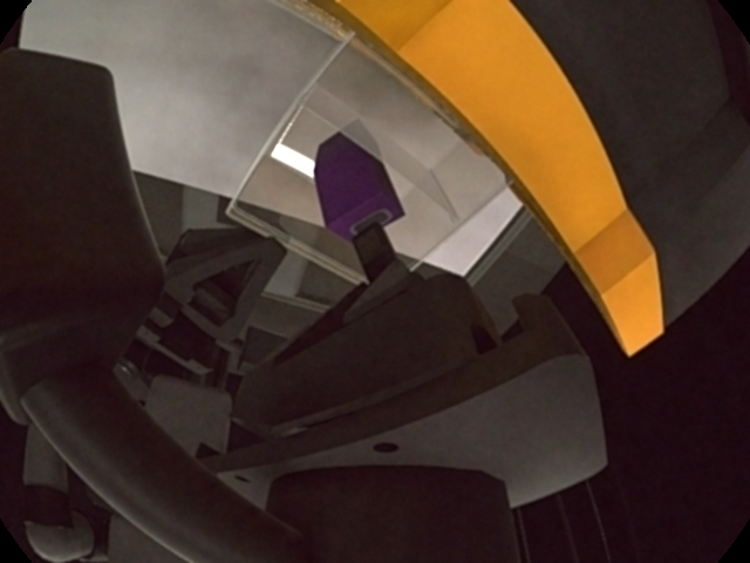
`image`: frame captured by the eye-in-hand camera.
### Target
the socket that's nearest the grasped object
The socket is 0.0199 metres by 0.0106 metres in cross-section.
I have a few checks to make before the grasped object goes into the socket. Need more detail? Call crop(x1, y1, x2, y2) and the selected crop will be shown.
crop(290, 190, 410, 310)
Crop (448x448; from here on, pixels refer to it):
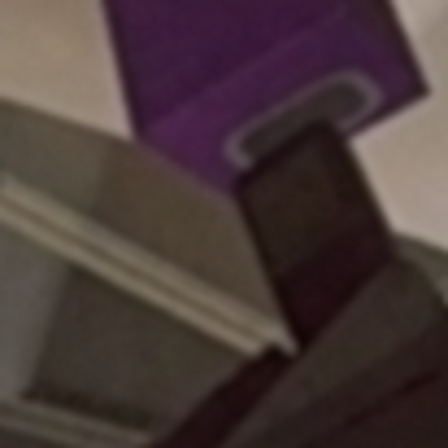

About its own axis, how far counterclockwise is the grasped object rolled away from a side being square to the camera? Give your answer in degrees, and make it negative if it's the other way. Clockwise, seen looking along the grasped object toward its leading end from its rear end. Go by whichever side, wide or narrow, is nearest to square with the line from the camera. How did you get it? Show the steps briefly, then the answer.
Across its leading end, its midline runs from [235, 191] to [336, 119]
Square to the camera, that would run from [225, 182] to [344, 129]
So it's rolled about 20° counterclockwise
Answer: 20

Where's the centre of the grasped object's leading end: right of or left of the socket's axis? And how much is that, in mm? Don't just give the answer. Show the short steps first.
Leading end at [284, 155], socket at [302, 123]
Gap along the axis ≈ 5.8 mm
Pushed straight in, it lands at [274, 123]
Its miss has a component of 26.6 px left
Scale that way ≈ 6.94 px/mm
Offset = 26.6 / 6.94 = 3.8 mm
Answer: Left, 3.8 mm

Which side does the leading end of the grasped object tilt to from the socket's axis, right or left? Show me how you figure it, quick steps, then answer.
Leading end at [284, 155]
20 mm back along its center line: [336, 272]
If it were straight, that would be at [323, 277]
The difference has a component of 13.6 px right
At about 7.55 px/mm, that's 13.6 / 7.55 = 1.8 mm
Its rear end leans asin(1.8 / 20) = 5° that way, so its leading end points left
Answer: Left

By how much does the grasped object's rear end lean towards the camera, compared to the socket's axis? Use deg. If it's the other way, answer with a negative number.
0
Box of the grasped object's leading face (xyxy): [226, 114, 342, 195]
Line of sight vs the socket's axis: 56 degrees
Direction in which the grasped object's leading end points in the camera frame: [-0.35, -0.84, 0.41]
